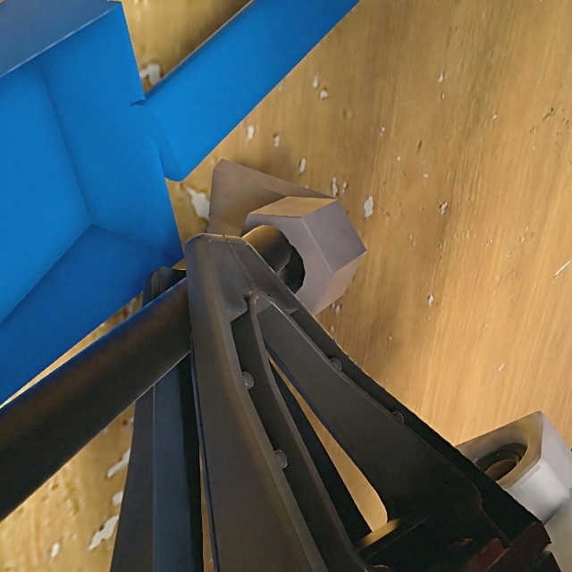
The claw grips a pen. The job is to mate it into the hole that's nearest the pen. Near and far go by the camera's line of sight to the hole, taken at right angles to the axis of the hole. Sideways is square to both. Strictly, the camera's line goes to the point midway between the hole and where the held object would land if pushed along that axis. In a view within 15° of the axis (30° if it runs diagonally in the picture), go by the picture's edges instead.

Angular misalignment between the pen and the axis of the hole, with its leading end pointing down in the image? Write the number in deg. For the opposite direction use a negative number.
-6

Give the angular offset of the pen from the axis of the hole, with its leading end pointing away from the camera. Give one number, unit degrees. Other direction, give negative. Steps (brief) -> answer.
If it were straight, the pen would be seen about 37° from end-on
It's seen about 31° from end-on
Its back end leans 37 - 31 = 6° towards the camera, so its leading end points away from the camera
So: 6

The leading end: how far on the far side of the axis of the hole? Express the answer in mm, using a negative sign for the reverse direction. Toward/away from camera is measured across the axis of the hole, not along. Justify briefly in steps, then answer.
Leading end at (270, 246), hole at (277, 267)
Gap along the axis ≈ 3.3 mm
Pushed straight in, it lands at (278, 242)
Its miss has a component of 12.3 px towards the camera
Scale that way ≈ 3.45 px/mm
Offset = 12.3 / 3.45 = 3.6 mm
So: -3.6

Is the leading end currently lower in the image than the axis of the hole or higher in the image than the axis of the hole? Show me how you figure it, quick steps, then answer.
Leading end at (270, 246), hole at (277, 267)
Gap along the axis ≈ 3.3 mm
Pushed straight in, it lands at (278, 242)
Its miss has a component of 21.5 px up in the image
Scale that way ≈ 4.3 px/mm
Offset = 21.5 / 4.3 = 5.0 mm
So: Higher

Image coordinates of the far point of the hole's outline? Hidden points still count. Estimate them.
(256, 279)

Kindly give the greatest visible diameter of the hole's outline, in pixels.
63 px

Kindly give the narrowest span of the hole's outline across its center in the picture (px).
49 px

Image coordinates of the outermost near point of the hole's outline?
(300, 255)

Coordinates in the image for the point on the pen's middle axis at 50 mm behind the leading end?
(147, 345)

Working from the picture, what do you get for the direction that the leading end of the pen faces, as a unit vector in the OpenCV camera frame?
[0.38, -0.37, 0.85]
